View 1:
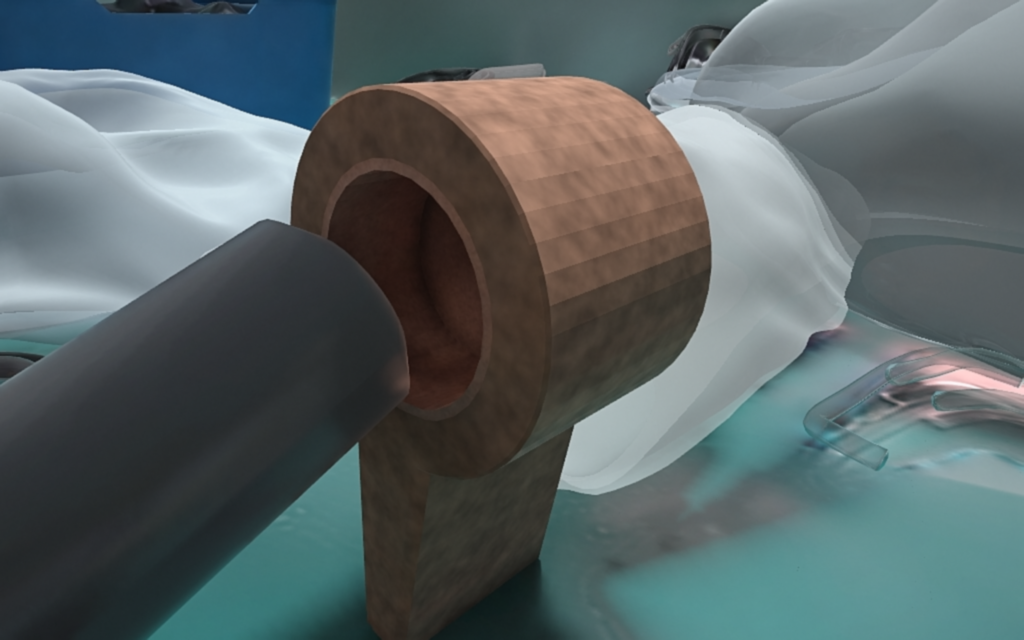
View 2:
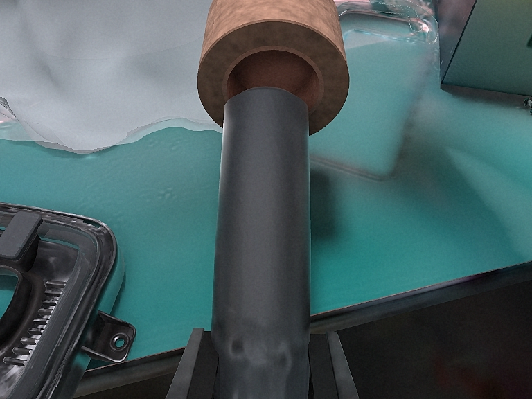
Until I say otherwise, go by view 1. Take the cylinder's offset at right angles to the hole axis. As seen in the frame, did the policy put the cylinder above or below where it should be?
Above
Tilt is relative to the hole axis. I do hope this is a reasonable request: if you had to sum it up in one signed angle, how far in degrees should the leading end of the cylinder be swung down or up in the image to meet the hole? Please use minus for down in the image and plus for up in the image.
-20°
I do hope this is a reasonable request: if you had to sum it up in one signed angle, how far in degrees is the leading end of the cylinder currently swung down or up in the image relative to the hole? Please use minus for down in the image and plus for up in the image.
+20°
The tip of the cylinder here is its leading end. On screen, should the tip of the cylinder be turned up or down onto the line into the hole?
down
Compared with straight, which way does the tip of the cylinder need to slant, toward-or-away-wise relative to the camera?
Away from the camera
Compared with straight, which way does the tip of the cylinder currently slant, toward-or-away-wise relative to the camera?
Toward the camera
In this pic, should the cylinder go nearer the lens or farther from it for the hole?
Nearer
